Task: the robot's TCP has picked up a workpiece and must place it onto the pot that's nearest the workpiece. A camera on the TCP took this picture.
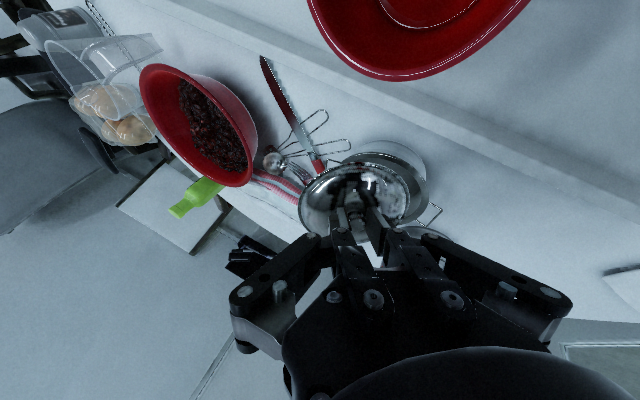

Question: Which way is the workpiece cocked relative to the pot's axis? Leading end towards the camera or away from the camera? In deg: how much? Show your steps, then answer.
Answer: Leading end at (352, 209)
10 mm back along its center line: (354, 217)
If it were straight, that would be at (348, 217)
The difference has a component of 1.3 px towards the camera
At about 0.72 px/mm, that's 1.3 / 0.72 = 1.8 mm
Its rear end leans asin(1.8 / 10) = 10° that way, so its leading end points away from the camera
Answer: 10° away

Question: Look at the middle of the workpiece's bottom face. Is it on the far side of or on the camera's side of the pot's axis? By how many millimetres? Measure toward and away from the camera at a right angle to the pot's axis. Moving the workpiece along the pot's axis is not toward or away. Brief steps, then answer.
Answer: Leading end at (352, 209), pot at (375, 194)
Gap along the axis ≈ 45.8 mm
Pushed straight on, it lands at (367, 177)
Its miss has a component of 12.9 px towards the camera
Scale that way ≈ 0.72 px/mm
Offset = 12.9 / 0.72 = 17.9 mm
Answer: 17.9 mm to the camera's side

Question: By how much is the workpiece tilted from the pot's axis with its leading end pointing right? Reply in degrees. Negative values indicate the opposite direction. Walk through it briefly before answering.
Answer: Leading end at (352, 209)
10 mm back along its center line: (354, 217)
If it were straight, that would be at (348, 217)
The difference has a component of 5.1 px right
At about 1.21 px/mm, that's 5.1 / 1.21 = 4.2 mm
Its rear end leans asin(4.2 / 10) = 25° that way, so its leading end points left
Answer: -25

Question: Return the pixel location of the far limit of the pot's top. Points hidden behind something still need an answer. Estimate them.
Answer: (362, 220)

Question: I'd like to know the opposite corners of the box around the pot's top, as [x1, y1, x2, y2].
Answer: [332, 153, 428, 226]

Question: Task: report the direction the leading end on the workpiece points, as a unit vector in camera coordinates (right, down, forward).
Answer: [-0.01, -0.65, 0.76]

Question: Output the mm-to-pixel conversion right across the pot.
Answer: 1.0
